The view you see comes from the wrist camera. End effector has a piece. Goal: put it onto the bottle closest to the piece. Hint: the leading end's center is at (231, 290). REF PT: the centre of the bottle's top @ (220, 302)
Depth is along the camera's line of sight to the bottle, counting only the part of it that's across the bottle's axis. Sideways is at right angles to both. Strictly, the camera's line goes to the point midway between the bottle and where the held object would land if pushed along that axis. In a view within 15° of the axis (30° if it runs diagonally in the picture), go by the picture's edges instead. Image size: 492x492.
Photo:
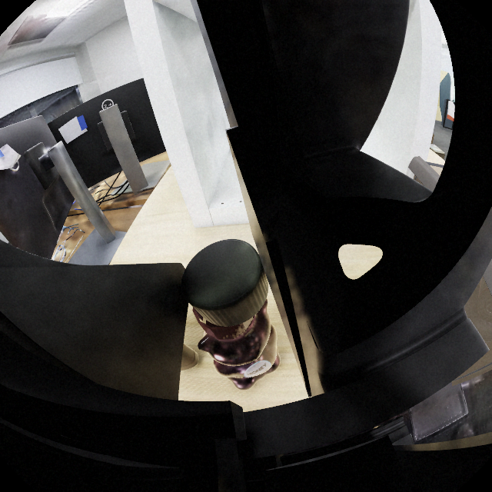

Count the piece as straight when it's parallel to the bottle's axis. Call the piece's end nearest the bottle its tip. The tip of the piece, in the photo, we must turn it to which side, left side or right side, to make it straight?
left
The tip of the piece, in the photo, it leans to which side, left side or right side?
right
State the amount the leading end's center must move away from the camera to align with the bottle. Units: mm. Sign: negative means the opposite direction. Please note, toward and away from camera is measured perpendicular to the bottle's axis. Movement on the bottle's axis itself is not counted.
5.0
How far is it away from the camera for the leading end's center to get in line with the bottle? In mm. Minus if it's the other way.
5.0
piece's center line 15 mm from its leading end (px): (221, 275)
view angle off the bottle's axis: 33°
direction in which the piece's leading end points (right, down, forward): [0.25, 0.60, 0.76]
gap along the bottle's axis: 14.2 mm
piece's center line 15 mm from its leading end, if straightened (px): (224, 272)
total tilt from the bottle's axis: 8°
